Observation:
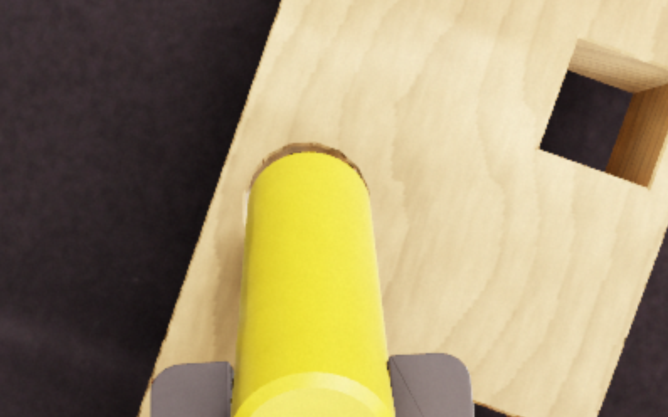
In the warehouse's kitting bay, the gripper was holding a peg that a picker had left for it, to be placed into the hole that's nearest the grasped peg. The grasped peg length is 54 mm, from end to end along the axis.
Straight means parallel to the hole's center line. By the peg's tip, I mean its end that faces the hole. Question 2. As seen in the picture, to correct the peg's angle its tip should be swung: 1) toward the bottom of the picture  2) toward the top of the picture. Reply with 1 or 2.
1
